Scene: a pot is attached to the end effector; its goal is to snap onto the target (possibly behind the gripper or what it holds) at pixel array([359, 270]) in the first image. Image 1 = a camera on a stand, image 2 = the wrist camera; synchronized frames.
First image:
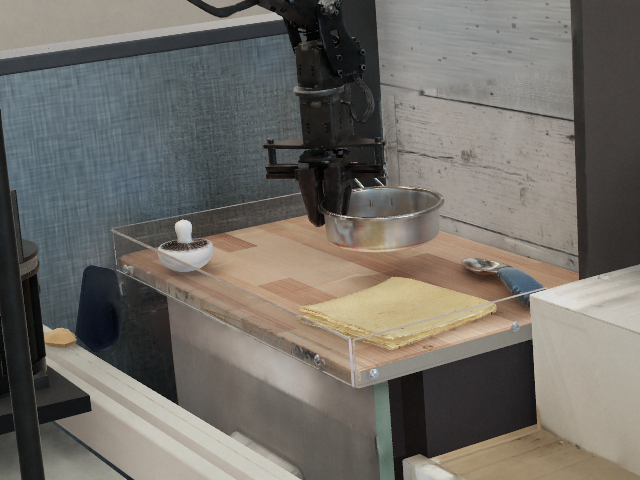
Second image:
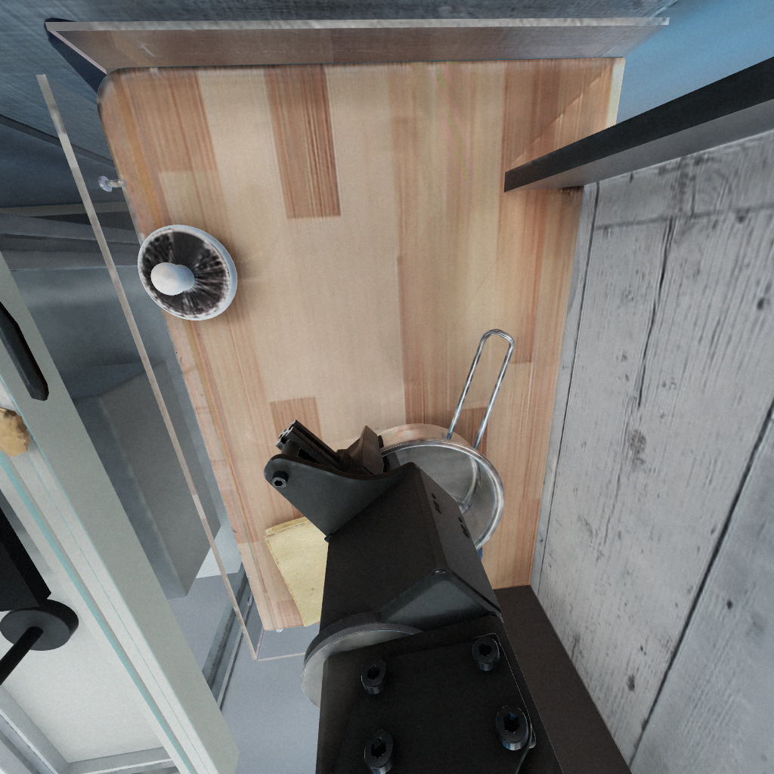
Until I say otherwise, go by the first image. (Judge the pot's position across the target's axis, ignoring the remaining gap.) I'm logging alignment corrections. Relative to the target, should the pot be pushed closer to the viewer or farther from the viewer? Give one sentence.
It should be pushed farther from the viewer.

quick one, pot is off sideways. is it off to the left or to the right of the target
to the right
